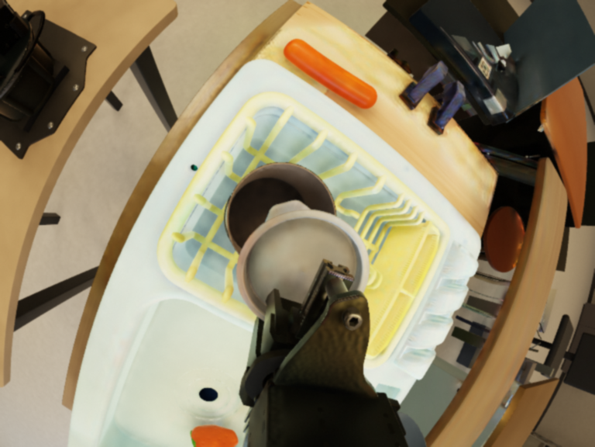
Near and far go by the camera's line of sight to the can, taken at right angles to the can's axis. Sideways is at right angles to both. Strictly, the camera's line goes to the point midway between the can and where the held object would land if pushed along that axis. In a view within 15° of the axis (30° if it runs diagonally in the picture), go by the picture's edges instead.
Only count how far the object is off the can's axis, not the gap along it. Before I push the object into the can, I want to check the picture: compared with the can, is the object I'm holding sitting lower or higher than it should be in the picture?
lower
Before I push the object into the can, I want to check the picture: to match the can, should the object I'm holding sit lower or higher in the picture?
higher
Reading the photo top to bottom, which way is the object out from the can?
Toward the bottom
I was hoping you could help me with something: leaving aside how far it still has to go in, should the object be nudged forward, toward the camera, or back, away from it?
forward
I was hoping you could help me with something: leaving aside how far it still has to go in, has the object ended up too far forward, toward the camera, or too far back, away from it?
back
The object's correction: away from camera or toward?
Toward the camera.
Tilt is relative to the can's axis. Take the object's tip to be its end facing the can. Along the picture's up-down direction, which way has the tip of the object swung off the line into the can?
Upward
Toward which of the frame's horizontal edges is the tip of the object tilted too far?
Toward the top edge
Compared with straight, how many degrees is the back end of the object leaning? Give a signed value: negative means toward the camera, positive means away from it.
-6°
